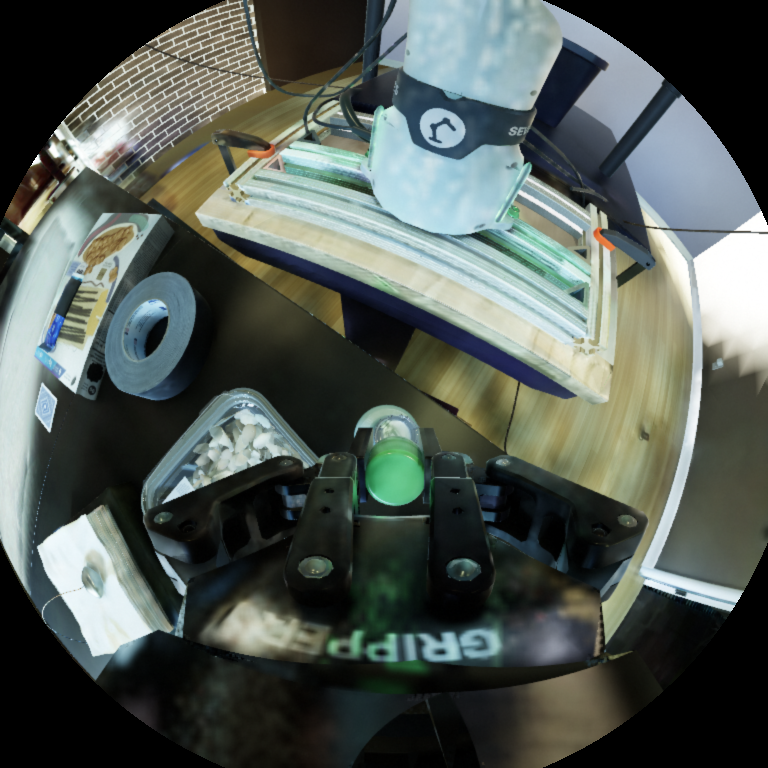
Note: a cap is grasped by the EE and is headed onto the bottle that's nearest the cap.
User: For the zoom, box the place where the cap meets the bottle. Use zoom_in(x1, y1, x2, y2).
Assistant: zoom_in(320, 360, 490, 530)
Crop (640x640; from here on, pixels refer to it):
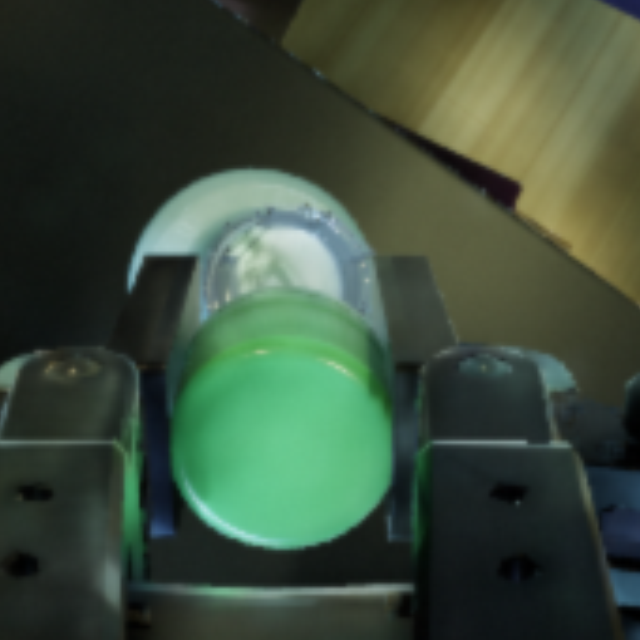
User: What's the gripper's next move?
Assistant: Swing the cap's back end 7° to the right and 16° toward the top of the picture, pivoting on its leading end. Move the cap 3.3 mm to the right and 12.4 mm toward the top of the picture. Then push it straight on.
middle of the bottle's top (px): [303, 284]
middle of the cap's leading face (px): [284, 384]
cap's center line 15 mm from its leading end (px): [283, 432]
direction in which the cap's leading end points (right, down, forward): [0.05, -0.08, 1.00]
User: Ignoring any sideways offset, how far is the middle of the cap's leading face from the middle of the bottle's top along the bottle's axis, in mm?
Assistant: Hard to tell when looking along the axis: about 4 to 19 mm. A look from the side would settle it.
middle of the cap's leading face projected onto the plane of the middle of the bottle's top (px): [277, 380]
